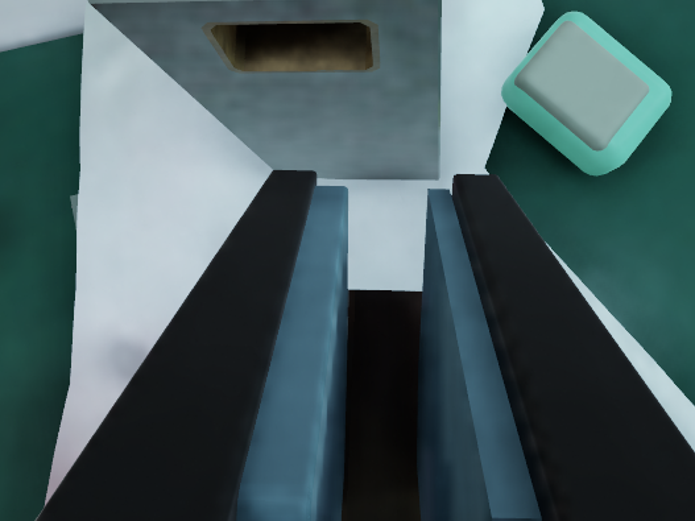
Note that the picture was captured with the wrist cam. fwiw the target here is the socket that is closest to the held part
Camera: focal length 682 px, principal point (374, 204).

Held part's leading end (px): (384, 291)
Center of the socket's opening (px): (296, 49)
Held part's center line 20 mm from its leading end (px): (381, 489)
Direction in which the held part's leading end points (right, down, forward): [0.02, -0.99, 0.16]
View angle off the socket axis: 68 degrees
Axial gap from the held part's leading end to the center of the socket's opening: 21.2 mm
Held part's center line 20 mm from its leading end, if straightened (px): (380, 489)
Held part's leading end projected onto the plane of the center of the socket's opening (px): (388, 99)
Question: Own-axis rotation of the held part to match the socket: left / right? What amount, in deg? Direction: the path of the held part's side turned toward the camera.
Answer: Left, 17 degrees
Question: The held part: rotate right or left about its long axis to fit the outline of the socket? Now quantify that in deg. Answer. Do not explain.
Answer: Left, 17 degrees
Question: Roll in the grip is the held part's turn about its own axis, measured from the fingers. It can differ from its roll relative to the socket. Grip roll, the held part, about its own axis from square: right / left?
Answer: Right
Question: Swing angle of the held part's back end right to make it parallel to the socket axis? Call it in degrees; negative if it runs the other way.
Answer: 0
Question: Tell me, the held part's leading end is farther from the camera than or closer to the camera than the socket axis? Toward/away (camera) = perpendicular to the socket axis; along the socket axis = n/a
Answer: Farther
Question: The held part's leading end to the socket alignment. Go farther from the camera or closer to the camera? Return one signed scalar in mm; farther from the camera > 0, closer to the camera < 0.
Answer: -13.4
